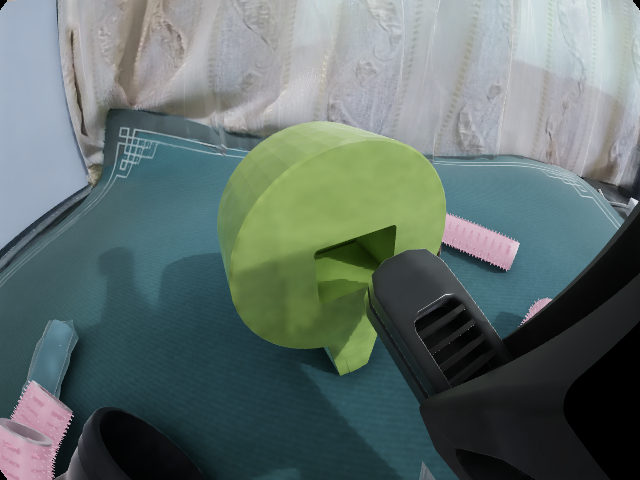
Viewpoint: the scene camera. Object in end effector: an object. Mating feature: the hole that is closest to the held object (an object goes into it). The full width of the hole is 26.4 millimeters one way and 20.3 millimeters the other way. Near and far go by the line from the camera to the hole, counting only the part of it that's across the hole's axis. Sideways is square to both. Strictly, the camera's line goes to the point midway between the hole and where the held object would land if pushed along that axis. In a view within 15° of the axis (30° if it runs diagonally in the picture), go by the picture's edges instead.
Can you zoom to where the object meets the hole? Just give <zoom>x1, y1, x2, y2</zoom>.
<zoom>290, 210, 560, 480</zoom>
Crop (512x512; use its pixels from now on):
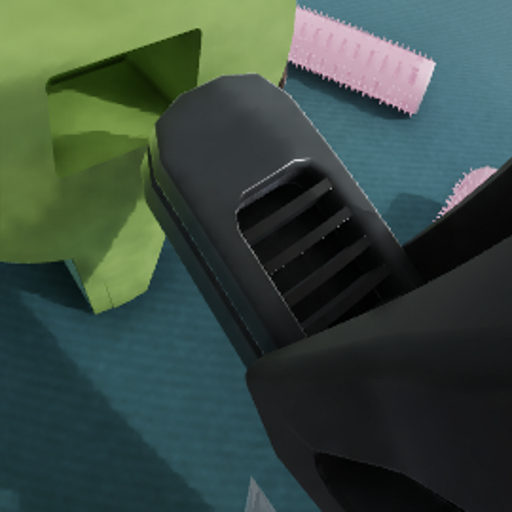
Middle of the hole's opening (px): (129, 105)
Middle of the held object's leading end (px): (189, 111)
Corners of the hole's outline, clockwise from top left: (44, 78), (202, 26), (192, 125), (56, 180)
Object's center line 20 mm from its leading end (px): (270, 228)
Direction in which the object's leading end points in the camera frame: [-0.43, -0.72, 0.55]
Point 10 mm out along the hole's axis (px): (165, 144)
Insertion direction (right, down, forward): [-0.41, -0.49, 0.77]
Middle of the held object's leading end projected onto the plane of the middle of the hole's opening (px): (155, 78)
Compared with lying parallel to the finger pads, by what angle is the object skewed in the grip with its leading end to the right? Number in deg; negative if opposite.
0.3
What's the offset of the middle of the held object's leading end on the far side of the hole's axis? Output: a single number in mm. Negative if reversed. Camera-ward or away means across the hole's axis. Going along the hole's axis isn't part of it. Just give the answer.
-0.2
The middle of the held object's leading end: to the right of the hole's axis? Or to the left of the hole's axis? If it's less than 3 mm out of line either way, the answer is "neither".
Right
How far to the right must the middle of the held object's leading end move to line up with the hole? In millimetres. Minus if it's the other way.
-5.7
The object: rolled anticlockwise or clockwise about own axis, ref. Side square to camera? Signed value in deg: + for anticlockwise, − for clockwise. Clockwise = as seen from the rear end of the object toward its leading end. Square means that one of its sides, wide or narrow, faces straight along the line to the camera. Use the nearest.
-28.0
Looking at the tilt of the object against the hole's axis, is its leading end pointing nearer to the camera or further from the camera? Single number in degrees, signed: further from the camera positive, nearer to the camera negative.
-15.9
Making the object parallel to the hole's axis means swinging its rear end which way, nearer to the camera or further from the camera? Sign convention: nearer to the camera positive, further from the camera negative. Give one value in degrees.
15.9
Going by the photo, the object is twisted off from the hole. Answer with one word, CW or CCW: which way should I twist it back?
CW
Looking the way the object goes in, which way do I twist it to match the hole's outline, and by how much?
Clockwise, 4.2°
